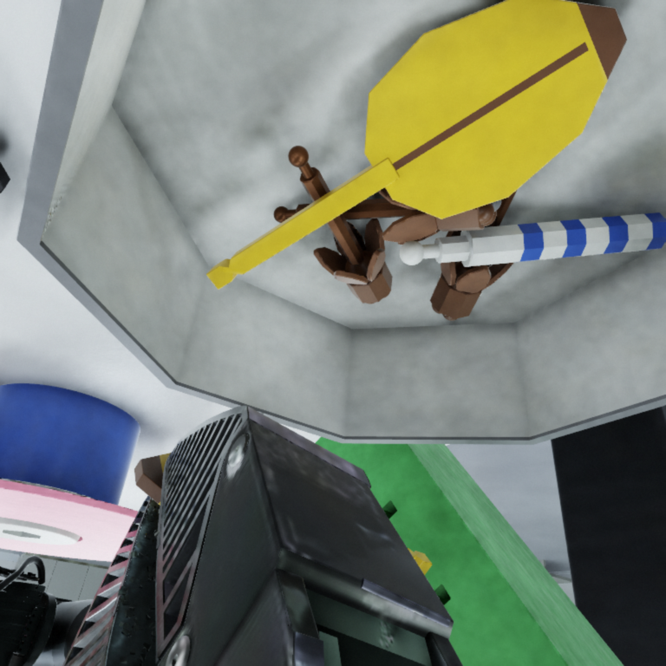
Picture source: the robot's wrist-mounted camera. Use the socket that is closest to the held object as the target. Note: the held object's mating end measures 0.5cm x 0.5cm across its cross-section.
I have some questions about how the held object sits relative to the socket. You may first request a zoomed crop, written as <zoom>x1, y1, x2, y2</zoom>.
<zoom>370, 510, 500, 640</zoom>
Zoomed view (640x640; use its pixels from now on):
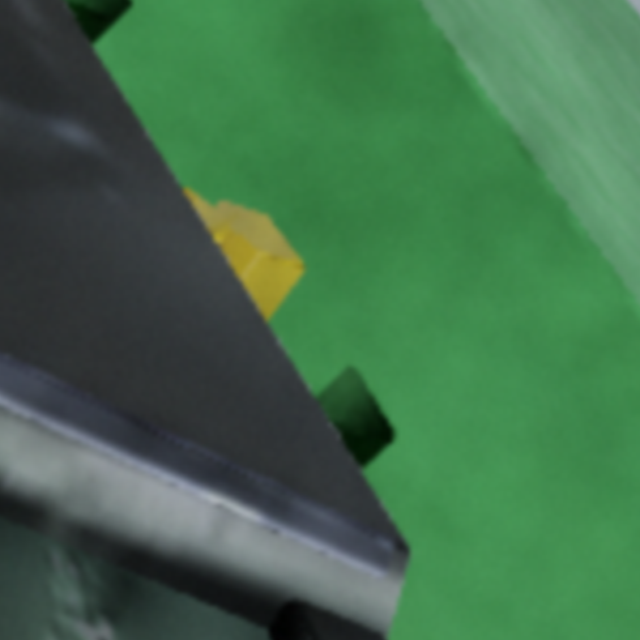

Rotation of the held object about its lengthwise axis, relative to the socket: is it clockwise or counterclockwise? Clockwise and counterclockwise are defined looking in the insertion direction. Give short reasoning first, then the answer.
Across its leading end, its midline runs from (244, 300) to (288, 240)
Matched to the socket, that would run from (241, 296) to (290, 244)
So it's rolled about 8° counterclockwise
=> counterclockwise

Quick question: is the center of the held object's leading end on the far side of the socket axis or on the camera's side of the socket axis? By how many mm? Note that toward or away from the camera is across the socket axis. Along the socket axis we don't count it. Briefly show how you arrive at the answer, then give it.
Leading end at (266, 270), socket at (346, 425)
Gap along the axis ≈ 15.4 mm
Pushed straight in, it lands at (386, 309)
Its miss has a component of 20.9 px towards the camera
Scale that way ≈ 13.06 px/mm
Offset = 20.9 / 13.06 = 1.6 mm
=> camera's side, 1.6 mm

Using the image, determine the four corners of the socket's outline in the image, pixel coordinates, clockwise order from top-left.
(296, 415), (352, 361), (398, 436), (339, 491)

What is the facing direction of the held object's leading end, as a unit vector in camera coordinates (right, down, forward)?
[0.73, 0.44, 0.52]

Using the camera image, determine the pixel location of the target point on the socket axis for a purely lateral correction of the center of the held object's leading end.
(222, 393)
